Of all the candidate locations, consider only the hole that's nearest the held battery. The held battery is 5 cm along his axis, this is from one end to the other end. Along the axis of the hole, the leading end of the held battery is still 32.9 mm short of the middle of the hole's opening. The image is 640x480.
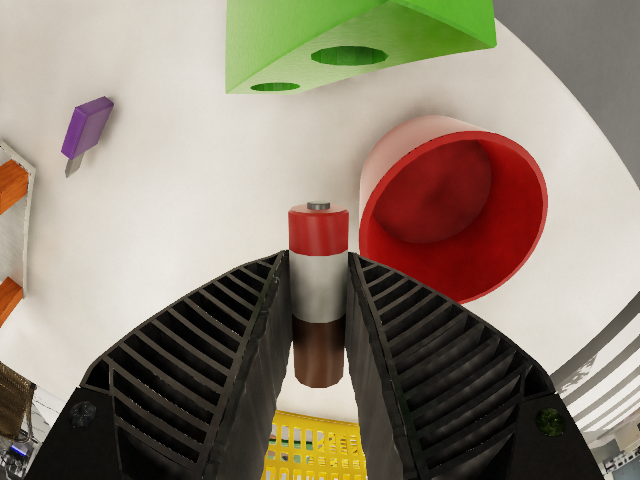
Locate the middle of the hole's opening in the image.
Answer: (349, 56)
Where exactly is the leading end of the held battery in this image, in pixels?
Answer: (318, 201)
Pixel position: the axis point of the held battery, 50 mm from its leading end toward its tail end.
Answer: (319, 373)
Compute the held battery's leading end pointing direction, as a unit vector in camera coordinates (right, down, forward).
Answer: [0.00, -0.96, -0.27]
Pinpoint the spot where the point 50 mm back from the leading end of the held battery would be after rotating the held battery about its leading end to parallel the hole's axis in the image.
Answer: (321, 371)
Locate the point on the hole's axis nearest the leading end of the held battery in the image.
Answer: (350, 204)
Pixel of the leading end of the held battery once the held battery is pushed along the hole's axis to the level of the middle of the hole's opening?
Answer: (316, 61)
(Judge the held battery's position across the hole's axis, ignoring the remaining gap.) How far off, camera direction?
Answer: 3.4 mm too far from the camera.
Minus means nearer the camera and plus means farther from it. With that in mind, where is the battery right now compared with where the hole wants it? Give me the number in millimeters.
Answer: +3.4 mm
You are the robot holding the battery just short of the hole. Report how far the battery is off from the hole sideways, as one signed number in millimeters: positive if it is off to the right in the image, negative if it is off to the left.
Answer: -7.3 mm
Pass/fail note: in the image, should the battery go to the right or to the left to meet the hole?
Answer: To the right
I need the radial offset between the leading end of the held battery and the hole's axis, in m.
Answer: 0.0081 m
